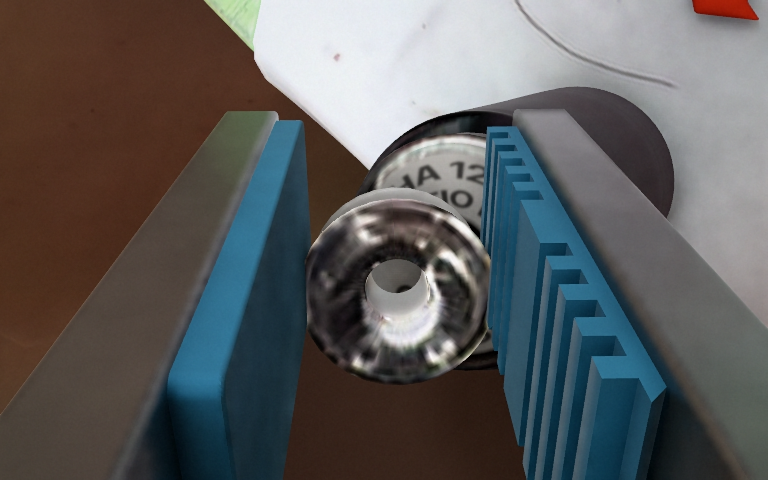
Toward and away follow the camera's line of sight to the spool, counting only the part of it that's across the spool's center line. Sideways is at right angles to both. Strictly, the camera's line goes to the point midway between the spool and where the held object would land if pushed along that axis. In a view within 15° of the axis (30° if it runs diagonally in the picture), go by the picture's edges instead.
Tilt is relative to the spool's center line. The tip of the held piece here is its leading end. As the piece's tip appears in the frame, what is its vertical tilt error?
Tip tilted up

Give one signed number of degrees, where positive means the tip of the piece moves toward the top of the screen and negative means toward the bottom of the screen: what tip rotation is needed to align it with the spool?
-17

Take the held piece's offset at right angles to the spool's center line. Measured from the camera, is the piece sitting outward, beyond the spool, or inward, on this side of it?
Outward

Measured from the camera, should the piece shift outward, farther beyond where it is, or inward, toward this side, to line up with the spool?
Inward

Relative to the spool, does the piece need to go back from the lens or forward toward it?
Forward toward the lens, 4.4 mm.

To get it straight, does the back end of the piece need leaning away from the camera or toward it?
Away from the camera
